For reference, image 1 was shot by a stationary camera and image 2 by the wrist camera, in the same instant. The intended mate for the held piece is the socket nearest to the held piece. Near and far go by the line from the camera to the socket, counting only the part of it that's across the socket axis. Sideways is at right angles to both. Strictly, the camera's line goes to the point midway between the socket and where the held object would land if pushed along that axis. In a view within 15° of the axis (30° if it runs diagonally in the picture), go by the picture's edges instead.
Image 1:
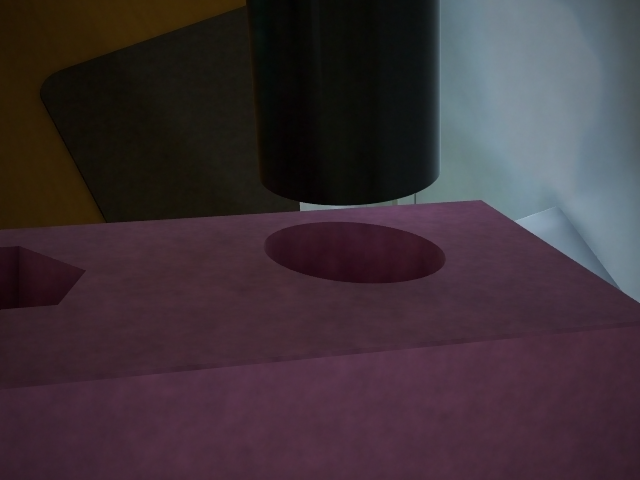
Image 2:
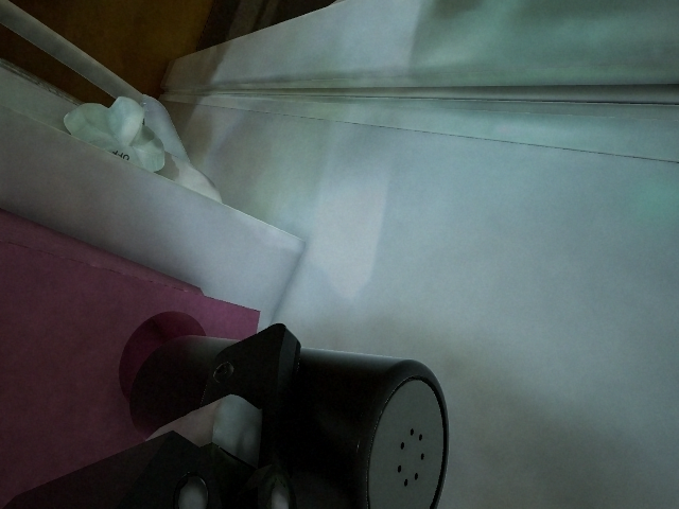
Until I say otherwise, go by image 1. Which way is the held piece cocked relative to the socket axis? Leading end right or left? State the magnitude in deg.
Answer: right, 6°
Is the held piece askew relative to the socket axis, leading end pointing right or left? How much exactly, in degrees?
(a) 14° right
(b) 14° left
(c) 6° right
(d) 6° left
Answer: c
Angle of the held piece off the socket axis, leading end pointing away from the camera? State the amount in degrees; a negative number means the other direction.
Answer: 4
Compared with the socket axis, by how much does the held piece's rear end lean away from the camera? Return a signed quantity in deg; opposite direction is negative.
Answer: -4
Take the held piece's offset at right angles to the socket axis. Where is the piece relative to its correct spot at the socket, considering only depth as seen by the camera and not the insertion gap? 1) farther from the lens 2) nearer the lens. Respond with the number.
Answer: 2
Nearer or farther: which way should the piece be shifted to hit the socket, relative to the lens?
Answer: Farther
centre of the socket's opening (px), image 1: (354, 250)
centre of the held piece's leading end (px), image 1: (349, 172)
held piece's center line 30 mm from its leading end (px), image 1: (344, 32)
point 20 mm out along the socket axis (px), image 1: (361, 163)
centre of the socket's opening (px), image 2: (168, 361)
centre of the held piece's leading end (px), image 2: (184, 389)
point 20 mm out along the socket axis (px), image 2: (202, 367)
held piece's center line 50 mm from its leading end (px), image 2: (281, 418)
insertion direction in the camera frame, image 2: [-0.85, 0.03, 0.53]
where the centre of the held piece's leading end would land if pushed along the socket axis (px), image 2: (149, 381)
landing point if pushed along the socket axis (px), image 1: (342, 265)
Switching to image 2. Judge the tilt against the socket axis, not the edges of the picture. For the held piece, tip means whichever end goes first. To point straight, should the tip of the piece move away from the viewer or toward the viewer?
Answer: toward
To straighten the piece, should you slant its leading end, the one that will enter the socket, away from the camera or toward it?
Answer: toward
